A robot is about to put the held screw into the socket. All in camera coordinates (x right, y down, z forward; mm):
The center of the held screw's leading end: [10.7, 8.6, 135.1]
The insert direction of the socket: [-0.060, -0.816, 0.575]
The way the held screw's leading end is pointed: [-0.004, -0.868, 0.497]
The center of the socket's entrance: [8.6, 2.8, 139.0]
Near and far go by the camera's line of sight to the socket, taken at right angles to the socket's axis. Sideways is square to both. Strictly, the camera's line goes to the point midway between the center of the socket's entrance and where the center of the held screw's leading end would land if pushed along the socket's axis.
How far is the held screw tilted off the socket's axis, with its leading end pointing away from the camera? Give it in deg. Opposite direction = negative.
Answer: -5
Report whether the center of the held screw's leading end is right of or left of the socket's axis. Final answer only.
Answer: Right
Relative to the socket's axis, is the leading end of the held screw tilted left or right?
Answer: Right
